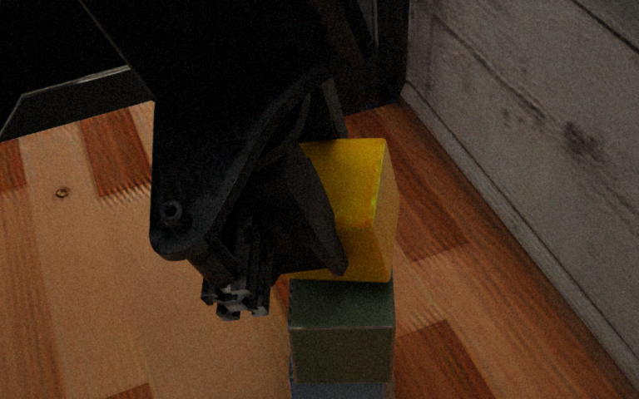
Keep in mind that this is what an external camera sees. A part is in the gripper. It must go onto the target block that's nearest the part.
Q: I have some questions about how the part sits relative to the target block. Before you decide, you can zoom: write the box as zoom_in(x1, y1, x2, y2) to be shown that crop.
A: zoom_in(190, 79, 510, 399)
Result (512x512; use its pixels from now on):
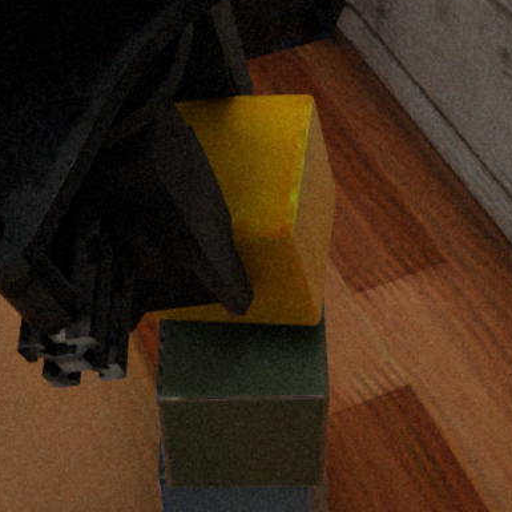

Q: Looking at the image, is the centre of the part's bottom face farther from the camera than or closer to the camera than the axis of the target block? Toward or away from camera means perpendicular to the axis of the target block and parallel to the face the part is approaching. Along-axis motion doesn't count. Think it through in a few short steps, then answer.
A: Bottom at (248, 257), target block at (242, 327)
Gap along the axis ≈ 5.9 mm
Pushed straight on, it lands at (248, 277)
Its miss has a component of 49.1 px farther from the camera
Scale that way ≈ 4.43 px/mm
Offset = 49.1 / 4.43 = 11.1 mm
Answer: farther

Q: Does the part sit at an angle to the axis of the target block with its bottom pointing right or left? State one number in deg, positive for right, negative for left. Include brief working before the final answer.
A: Bottom at (248, 257)
20 mm back along its center line: (224, 192)
If it were straight, that would be at (246, 179)
The difference has a component of 22.0 px left
At about 6.04 px/mm, that's 22.0 / 6.04 = 3.6 mm
Its upper end leans asin(3.6 / 20) = 10° that way, so its bottom points right
Answer: 10

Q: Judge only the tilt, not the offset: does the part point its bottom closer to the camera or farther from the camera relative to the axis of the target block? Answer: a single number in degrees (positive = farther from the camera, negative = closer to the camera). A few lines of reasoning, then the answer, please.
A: If it were straight, the part would be seen about 40° from end-on
It's seen about 34° from end-on
Its upper end leans 40 - 34 = 6° closer to the camera, so its bottom points farther from the camera
Answer: 6

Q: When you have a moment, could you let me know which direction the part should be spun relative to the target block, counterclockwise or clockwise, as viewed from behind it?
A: Counterclockwise

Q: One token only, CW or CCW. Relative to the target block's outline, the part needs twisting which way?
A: CCW

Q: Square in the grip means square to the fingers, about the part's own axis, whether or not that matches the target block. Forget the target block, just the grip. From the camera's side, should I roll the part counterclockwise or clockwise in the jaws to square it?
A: counterclockwise

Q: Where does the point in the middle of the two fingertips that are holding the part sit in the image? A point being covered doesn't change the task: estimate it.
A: (201, 217)

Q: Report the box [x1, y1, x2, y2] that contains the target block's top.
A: [153, 260, 331, 400]

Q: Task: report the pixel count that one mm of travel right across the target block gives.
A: 5.7

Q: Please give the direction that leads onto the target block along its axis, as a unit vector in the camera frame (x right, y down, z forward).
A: [0.04, 0.69, 0.73]

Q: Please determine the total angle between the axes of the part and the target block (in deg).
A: 13

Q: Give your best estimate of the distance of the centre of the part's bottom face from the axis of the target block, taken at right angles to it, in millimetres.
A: 11.2
